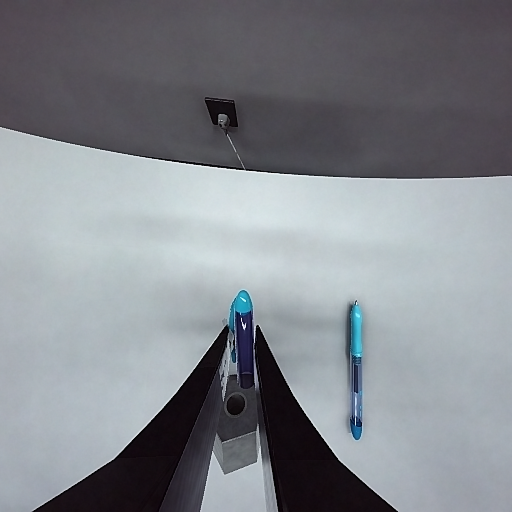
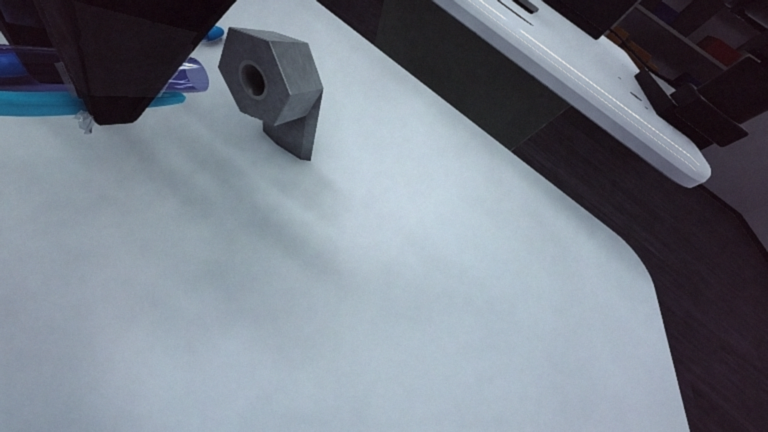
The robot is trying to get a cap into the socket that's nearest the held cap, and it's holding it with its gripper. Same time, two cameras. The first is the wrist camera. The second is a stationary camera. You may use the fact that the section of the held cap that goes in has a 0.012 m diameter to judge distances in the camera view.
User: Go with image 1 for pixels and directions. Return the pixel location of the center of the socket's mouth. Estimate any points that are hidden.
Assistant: [235, 404]
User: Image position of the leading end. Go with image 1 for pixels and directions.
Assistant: [246, 379]
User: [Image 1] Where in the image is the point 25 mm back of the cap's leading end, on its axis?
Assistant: [245, 350]
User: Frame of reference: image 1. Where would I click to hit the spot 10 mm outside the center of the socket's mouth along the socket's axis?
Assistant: [235, 392]
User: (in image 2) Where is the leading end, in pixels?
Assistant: [196, 75]
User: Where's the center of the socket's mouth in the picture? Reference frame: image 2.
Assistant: [252, 80]
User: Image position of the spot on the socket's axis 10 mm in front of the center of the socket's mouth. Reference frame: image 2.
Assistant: [234, 82]
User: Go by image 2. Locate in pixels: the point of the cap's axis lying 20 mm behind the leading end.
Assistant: [137, 74]
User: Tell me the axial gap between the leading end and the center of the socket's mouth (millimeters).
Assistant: 20 mm
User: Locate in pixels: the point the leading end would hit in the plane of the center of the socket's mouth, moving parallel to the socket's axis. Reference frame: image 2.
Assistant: [238, 72]
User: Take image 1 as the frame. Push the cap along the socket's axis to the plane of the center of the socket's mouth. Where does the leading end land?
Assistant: [247, 402]
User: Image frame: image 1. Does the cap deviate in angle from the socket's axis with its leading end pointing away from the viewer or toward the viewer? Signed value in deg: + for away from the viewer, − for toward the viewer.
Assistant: 4
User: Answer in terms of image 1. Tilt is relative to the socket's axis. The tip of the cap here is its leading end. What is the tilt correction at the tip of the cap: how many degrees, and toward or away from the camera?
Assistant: 4° toward the camera
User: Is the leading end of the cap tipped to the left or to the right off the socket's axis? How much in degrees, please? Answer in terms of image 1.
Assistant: 0°
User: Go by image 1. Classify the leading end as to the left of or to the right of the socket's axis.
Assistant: Right
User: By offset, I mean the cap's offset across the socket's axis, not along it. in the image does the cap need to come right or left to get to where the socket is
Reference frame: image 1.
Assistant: left
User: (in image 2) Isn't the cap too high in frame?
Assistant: Yes
